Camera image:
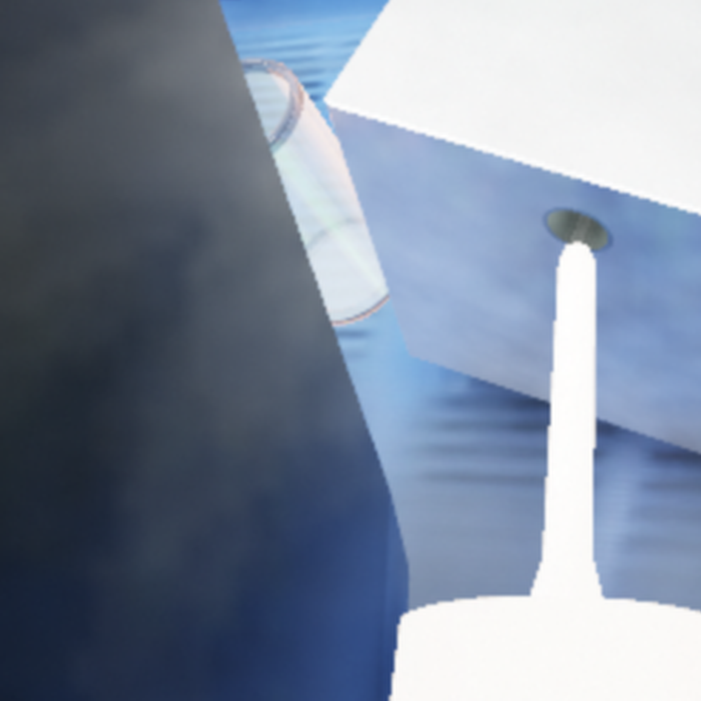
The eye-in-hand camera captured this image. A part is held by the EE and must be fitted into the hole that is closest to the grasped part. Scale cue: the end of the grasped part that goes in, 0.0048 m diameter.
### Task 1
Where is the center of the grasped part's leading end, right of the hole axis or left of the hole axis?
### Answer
Right

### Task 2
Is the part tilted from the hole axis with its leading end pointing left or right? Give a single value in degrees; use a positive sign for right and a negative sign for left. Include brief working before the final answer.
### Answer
Leading end at [577, 249]
30 mm back along its center line: [570, 481]
If it were straight, that would be at [489, 468]
The difference has a component of 79.1 px right
At about 9.05 px/mm, that's 79.1 / 9.05 = 8.7 mm
Its rear end leans asin(8.7 / 30) = 17° that way, so its leading end points left
=> -17

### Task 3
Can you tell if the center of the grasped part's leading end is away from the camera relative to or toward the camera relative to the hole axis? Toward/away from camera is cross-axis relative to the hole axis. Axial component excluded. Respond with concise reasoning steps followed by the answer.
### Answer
Leading end at [577, 249], hole at [577, 230]
Gap along the axis ≈ 0.7 mm
Pushed straight in, it lands at [579, 245]
Its miss has a component of 13.5 px away from the camera
Scale that way ≈ 3.9 px/mm
Offset = 13.5 / 3.9 = 3.5 mm
=> Away

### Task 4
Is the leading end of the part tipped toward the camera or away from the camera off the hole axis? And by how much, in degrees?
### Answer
4 degrees away

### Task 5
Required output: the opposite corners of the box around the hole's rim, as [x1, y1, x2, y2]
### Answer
[547, 210, 608, 249]

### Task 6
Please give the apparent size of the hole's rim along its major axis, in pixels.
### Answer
65

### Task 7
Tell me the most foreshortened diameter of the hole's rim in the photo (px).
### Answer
33

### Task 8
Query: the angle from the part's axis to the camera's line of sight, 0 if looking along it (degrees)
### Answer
58

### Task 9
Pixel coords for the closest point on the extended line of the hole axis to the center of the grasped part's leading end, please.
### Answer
[576, 234]
